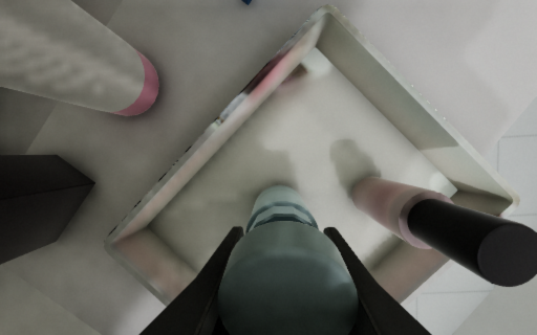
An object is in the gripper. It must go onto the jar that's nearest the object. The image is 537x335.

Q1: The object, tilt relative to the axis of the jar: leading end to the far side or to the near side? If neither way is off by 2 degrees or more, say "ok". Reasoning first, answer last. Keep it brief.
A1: If it were straight, the object would be seen about 32° from end-on
It's seen about 41° from end-on
Its rear end leans 41 - 32 = 9° to the far side, so its leading end points to the near side
=> Near side
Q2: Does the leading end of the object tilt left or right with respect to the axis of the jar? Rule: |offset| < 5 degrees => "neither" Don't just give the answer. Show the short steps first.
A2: Leading end at (284, 270)
10 mm back along its center line: (286, 293)
If it were straight, that would be at (286, 288)
The difference has a component of 1.1 px left
At about 3.12 px/mm, that's 1.1 / 3.12 = 0.4 mm
Its rear end leans asin(0.4 / 10) = 2° that way, so its leading end points right
=> neither
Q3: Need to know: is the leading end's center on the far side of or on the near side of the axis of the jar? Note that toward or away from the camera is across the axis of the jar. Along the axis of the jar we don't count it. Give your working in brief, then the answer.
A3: Leading end at (284, 270), jar at (283, 250)
Gap along the axis ≈ 19.2 mm
Pushed straight on, it lands at (282, 246)
Its miss has a component of 4.6 px to the near side
Scale that way ≈ 2.07 px/mm
Offset = 4.6 / 2.07 = 2.2 mm
=> Near side
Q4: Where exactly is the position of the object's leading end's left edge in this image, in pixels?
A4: (229, 273)
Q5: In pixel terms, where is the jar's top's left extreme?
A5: (245, 253)
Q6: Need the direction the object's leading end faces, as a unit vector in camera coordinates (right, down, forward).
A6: [0.04, -0.25, 0.97]
